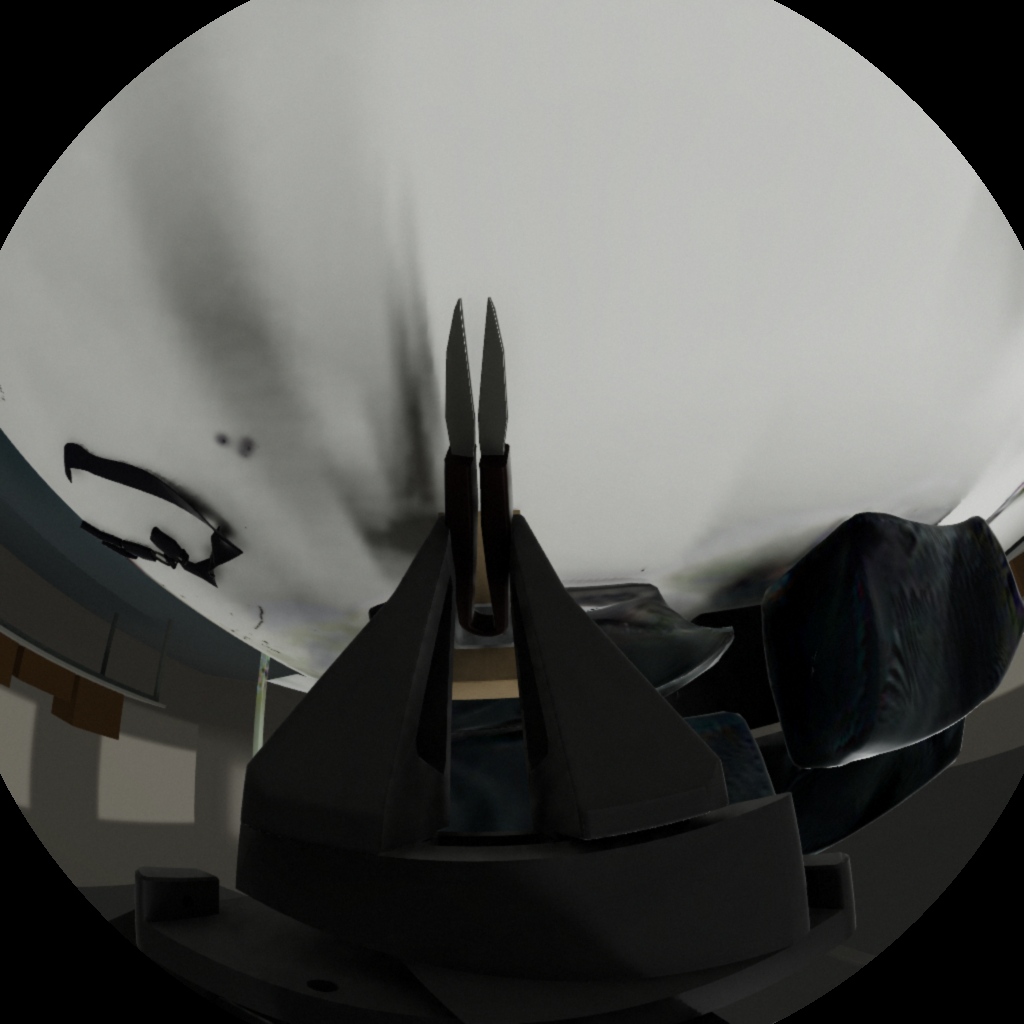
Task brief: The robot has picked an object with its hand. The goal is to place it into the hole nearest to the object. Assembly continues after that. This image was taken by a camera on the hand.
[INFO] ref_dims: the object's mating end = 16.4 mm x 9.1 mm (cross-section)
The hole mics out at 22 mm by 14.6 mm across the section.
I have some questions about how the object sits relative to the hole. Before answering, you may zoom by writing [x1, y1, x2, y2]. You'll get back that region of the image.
[380, 530, 570, 720]
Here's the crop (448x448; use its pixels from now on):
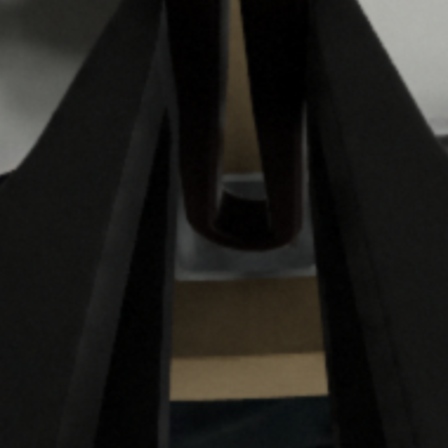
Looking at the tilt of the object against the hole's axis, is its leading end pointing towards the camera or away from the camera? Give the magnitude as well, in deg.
10 deg towards
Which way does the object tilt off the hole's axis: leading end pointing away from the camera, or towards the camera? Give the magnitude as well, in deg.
10 deg towards
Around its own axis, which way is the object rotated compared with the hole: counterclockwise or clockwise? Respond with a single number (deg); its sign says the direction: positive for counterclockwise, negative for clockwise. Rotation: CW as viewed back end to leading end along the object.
-9
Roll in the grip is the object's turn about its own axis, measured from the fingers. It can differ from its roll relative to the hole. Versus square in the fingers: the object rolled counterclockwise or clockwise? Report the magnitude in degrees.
8 deg clockwise
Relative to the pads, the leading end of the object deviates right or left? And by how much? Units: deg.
0 deg
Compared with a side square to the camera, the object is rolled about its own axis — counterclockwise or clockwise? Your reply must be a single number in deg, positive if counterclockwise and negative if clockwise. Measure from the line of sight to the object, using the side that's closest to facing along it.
-10
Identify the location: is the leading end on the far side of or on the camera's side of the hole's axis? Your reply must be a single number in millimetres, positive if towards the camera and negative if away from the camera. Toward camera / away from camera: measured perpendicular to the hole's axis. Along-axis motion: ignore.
2.4
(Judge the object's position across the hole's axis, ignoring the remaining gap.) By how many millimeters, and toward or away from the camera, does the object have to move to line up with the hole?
2.4 mm away from the camera.
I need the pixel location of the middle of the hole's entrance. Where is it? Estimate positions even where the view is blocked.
(246, 225)
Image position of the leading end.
(247, 232)
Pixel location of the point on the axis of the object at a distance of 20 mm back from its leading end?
(243, 157)
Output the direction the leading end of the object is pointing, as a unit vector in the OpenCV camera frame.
[-0.03, 0.72, 0.69]
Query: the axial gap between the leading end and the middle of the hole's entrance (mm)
3.7
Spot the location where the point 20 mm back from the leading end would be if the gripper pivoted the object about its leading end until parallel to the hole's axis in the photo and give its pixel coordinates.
(243, 182)
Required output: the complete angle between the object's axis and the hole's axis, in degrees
10
